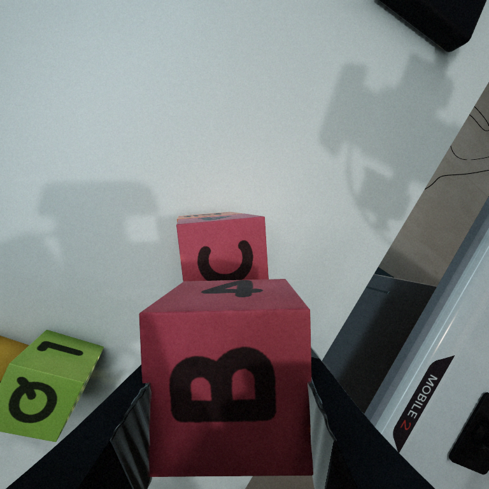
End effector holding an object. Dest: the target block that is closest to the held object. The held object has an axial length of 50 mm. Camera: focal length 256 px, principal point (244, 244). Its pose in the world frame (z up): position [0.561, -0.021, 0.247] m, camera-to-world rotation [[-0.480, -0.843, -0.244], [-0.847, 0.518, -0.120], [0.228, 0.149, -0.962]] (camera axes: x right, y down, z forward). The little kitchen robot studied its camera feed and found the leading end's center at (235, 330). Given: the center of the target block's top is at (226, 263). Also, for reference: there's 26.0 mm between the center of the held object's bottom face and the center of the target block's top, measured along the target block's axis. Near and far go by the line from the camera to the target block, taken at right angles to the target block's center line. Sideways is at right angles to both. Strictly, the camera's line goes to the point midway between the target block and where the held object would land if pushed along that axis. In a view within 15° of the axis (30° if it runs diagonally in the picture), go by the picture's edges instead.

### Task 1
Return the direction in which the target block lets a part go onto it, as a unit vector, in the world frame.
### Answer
[0.00, 0.00, -1.00]
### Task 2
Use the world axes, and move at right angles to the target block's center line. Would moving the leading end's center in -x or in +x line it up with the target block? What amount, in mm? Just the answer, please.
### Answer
+x, 24.1 mm
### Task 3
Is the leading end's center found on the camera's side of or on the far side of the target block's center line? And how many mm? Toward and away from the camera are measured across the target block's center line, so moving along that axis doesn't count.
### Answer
far side, 25.0 mm
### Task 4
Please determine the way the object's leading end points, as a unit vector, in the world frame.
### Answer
[-0.22, -0.16, -0.96]
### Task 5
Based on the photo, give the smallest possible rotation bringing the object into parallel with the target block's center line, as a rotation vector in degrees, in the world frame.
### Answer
[9, -13, 0]
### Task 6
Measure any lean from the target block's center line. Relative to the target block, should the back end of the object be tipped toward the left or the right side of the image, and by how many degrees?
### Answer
Toward the right side, 10 degrees
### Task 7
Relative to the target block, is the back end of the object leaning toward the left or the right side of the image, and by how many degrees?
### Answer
Toward the left side, 10 degrees
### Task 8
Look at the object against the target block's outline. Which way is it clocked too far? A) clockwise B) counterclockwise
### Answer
A
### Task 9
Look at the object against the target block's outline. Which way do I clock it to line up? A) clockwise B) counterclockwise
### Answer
B
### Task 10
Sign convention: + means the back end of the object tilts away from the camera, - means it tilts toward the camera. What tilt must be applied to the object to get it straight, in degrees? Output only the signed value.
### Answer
+12
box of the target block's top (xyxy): [175, 215, 270, 312]
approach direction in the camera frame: [-0.23, -0.15, 0.96]
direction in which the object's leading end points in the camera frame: [0.02, -0.04, 1.00]
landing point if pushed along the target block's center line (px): (227, 309)
